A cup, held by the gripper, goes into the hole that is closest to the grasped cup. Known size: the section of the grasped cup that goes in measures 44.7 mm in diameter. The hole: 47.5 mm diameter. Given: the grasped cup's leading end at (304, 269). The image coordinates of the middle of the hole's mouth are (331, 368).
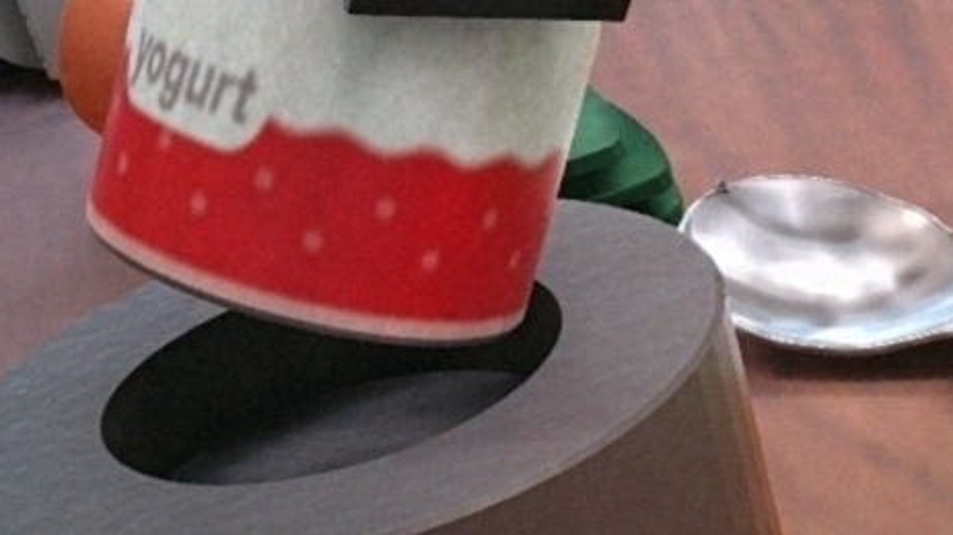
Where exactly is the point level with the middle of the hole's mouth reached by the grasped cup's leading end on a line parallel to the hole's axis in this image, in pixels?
(331, 366)
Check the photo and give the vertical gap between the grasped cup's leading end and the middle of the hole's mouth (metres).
0.0110
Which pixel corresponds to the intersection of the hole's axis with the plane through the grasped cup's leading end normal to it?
(304, 270)
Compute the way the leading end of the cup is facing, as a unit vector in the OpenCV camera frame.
[-0.26, 0.94, 0.20]
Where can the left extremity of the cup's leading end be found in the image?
(83, 223)
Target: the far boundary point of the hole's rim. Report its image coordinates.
(308, 282)
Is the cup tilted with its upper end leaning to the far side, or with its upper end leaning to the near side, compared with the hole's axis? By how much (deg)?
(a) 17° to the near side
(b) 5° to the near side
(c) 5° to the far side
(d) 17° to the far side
c
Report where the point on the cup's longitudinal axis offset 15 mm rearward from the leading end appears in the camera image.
(340, 126)
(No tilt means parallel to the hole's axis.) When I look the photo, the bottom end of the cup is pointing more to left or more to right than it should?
left
